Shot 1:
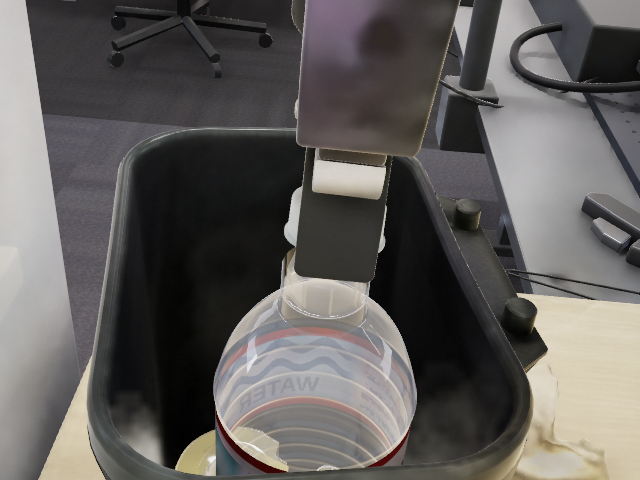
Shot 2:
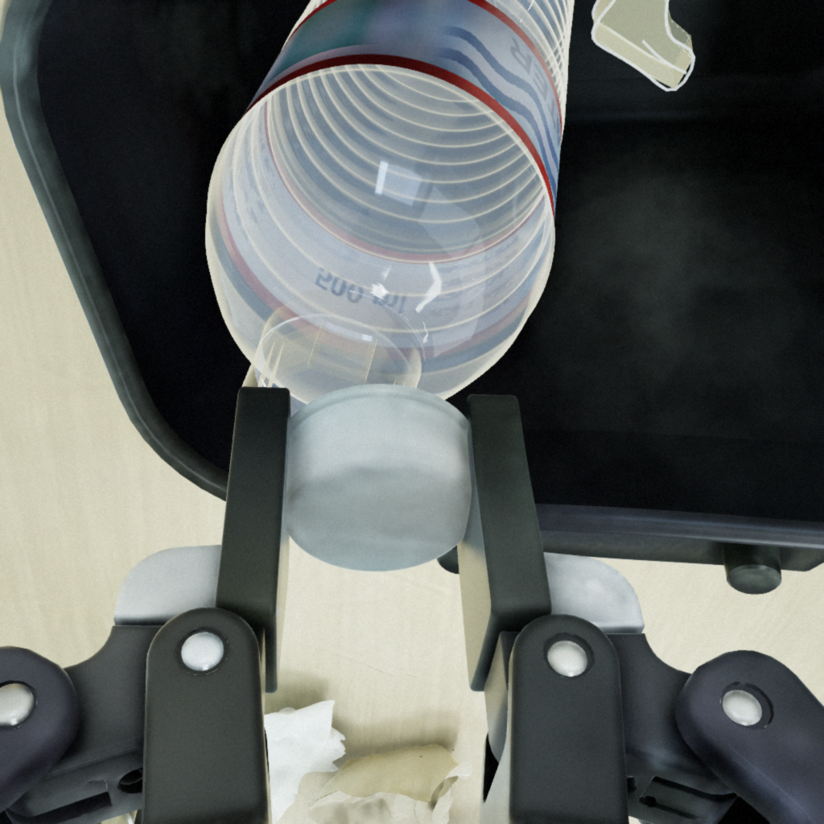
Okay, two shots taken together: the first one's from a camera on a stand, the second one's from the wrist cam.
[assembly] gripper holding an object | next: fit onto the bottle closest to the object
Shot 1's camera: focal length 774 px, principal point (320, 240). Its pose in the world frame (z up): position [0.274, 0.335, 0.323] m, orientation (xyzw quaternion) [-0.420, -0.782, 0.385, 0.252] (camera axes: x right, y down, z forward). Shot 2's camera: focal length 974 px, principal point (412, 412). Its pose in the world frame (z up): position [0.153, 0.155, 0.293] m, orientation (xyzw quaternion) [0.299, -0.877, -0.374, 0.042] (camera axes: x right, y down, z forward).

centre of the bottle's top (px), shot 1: (326, 266)
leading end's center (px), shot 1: (334, 237)
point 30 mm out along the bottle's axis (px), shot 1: (335, 173)
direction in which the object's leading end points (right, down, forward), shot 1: [-0.12, 0.91, 0.40]
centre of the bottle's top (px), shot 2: (321, 418)
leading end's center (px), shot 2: (377, 452)
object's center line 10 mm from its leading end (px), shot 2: (379, 507)
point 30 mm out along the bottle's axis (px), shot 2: (270, 581)
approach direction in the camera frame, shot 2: [0.15, -0.68, 0.72]
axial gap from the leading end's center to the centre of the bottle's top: 4 mm
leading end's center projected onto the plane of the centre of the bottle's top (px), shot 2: (381, 436)
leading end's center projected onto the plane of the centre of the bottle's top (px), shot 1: (333, 247)
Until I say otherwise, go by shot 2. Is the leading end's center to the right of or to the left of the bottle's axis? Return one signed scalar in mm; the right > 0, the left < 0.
9
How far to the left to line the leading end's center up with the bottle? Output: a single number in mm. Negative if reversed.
9
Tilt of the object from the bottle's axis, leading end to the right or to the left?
left
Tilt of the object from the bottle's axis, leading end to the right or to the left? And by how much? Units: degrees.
left, 12°
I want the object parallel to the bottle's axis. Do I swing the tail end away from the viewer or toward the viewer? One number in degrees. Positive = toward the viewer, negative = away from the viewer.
1
